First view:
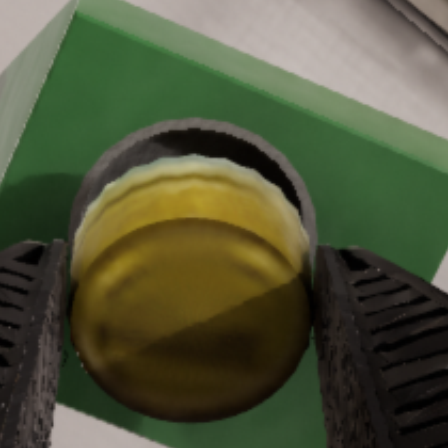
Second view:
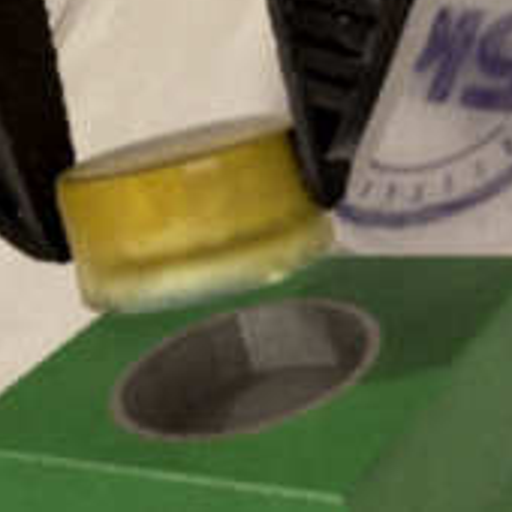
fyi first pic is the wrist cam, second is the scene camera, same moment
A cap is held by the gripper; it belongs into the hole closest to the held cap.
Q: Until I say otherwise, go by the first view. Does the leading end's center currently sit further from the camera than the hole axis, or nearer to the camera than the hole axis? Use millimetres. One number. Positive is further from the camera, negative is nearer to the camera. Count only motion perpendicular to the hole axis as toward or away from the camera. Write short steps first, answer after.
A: The first view: leading end at (191, 261), hole at (192, 237)
The second view: leading end at (210, 269), hole at (243, 364)
Let g be the gap along the axis, d the offset away from the first view's camera, and s the offset to the right in the first view
s ≈ -0.1 mm
In the first view it looks 2.8 mm out along the axis: 0.35 g + 0.94 d = 2.8
In the second view it looks 10.9 mm out along the axis: 0.9 g + 0.41 d + 0.13 s = 10.9
Solving: g = 13.0 mm, d = -1.8 mm
Answer: -1.8

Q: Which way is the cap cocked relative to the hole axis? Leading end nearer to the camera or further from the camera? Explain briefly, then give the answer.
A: If it were straight, the cap would be seen about 21° from end-on
It's seen about 30° from end-on
Its rear end leans 30 - 21 = 9° further from the camera, so its leading end points nearer to the camera
Answer: Nearer
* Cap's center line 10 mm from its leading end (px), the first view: (191, 306)
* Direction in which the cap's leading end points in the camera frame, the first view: [-0.02, -0.37, 0.93]
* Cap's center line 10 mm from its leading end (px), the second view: (187, 179)
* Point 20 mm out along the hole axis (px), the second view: (193, 202)
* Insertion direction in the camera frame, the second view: [0.27, 0.88, 0.38]
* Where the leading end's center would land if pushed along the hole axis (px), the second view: (242, 372)
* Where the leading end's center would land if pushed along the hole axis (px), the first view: (191, 224)
